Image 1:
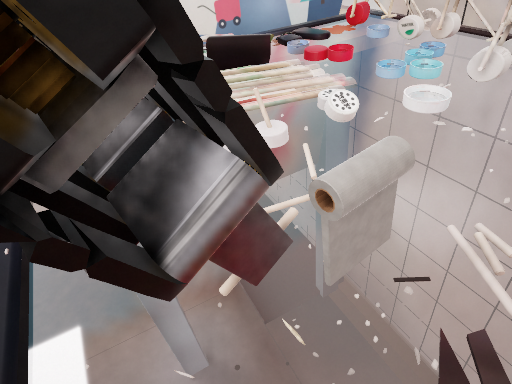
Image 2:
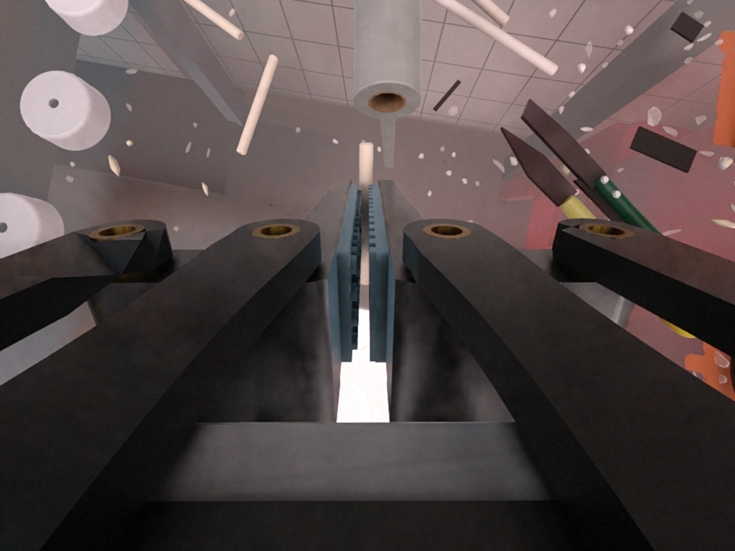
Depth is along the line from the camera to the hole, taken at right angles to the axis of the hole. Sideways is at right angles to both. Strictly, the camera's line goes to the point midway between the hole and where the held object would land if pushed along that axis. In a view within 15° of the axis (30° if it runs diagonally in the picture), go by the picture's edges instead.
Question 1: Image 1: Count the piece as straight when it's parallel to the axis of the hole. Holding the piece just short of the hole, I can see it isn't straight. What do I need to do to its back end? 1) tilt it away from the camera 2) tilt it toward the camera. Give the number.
2

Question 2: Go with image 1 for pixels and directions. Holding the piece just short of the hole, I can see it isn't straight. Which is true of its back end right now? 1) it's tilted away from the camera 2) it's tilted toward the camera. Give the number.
1

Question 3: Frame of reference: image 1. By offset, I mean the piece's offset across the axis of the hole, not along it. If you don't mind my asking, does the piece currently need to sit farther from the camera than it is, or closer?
closer

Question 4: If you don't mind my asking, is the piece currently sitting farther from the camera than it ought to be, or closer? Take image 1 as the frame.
farther

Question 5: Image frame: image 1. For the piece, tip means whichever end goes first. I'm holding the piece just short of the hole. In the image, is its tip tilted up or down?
Up

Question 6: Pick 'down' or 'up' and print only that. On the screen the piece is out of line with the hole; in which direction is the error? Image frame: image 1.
up
